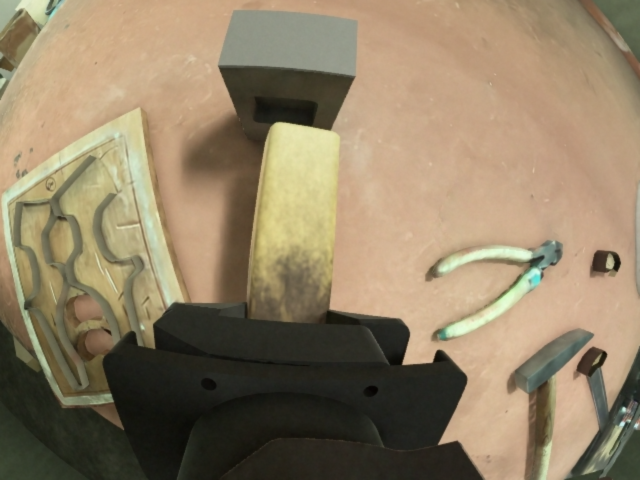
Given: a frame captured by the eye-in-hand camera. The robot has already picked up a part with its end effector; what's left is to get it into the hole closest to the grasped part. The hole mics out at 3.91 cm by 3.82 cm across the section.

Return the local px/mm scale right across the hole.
1.7
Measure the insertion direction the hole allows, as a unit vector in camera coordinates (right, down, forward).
[0.08, -1.00, -0.02]
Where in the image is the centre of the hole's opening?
x=282, y=112
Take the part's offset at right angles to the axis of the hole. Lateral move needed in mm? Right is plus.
-11.6 mm
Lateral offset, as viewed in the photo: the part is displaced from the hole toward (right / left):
Right
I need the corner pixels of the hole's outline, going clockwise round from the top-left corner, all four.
x=246, y=95, x=319, y=101, x=312, y=127, x=253, y=122
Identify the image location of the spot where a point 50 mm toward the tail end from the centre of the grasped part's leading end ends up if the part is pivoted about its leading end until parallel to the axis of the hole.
x=292, y=224
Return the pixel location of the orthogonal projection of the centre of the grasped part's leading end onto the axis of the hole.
x=279, y=135
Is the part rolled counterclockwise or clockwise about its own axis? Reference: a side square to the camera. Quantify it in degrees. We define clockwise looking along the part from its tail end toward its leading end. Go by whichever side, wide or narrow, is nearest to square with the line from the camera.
clockwise, 10°
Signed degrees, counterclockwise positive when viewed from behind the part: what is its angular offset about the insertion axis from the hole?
-9
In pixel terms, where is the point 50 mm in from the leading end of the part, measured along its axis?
x=291, y=224
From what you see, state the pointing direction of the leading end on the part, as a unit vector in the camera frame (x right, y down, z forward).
[0.09, -1.00, 0.00]
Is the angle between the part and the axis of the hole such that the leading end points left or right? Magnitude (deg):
right, 1°
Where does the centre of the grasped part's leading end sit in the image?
x=300, y=136
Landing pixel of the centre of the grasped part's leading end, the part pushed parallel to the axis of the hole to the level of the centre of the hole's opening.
x=302, y=113
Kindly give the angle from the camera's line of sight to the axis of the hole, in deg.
66°
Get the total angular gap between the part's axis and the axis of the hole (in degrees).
1°
